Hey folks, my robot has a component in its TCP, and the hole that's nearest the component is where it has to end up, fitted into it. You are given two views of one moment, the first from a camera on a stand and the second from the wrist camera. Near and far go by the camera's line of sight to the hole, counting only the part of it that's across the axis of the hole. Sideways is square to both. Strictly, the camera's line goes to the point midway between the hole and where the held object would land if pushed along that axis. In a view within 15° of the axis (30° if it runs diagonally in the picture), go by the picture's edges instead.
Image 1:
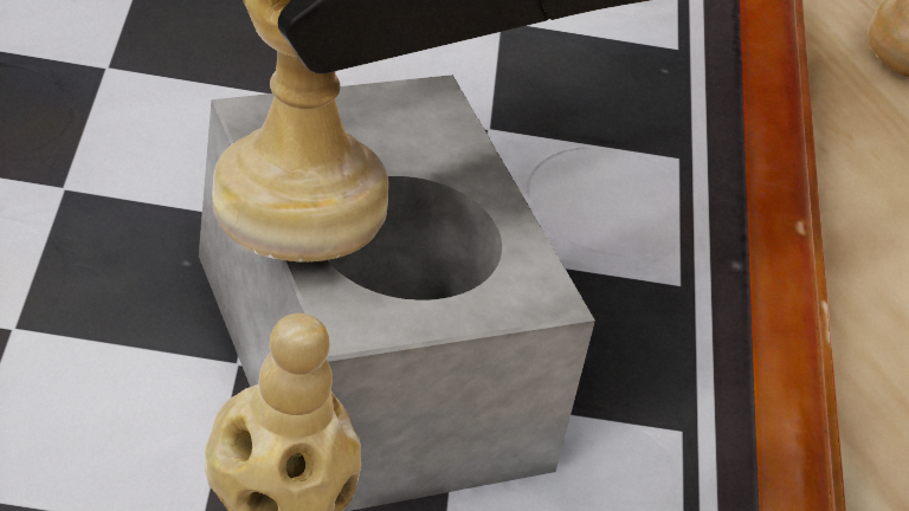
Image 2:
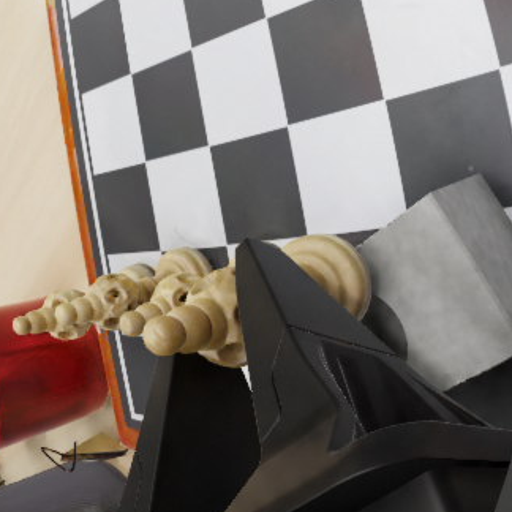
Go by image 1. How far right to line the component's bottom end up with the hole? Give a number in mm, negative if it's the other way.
18.1
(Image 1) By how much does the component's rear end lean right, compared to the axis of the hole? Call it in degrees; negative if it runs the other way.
-4
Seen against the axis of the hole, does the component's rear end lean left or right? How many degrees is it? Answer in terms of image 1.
4 degrees left
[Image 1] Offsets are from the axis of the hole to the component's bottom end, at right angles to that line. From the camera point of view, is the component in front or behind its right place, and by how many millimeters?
In front, 3.6 mm
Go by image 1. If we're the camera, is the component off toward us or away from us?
toward us
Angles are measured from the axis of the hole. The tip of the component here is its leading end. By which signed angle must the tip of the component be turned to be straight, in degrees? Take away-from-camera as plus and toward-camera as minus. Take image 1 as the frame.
+7°
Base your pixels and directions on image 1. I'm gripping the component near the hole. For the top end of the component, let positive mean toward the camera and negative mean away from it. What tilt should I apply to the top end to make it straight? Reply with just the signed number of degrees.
7
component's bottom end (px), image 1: (299, 216)
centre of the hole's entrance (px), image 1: (409, 236)
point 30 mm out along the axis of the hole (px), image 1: (434, 90)
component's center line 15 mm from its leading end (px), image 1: (303, 136)
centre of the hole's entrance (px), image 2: (357, 342)
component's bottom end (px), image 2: (326, 283)
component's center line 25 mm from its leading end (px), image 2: (277, 302)
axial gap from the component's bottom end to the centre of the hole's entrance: 3.7 mm
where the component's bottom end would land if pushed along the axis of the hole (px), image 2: (334, 280)
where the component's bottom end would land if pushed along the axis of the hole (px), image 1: (297, 234)
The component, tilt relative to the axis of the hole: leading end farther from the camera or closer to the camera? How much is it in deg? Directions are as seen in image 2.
8 degrees farther
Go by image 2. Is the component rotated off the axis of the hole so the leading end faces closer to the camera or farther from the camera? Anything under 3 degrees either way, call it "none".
farther
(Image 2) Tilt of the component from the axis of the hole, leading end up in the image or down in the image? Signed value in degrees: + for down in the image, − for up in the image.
1
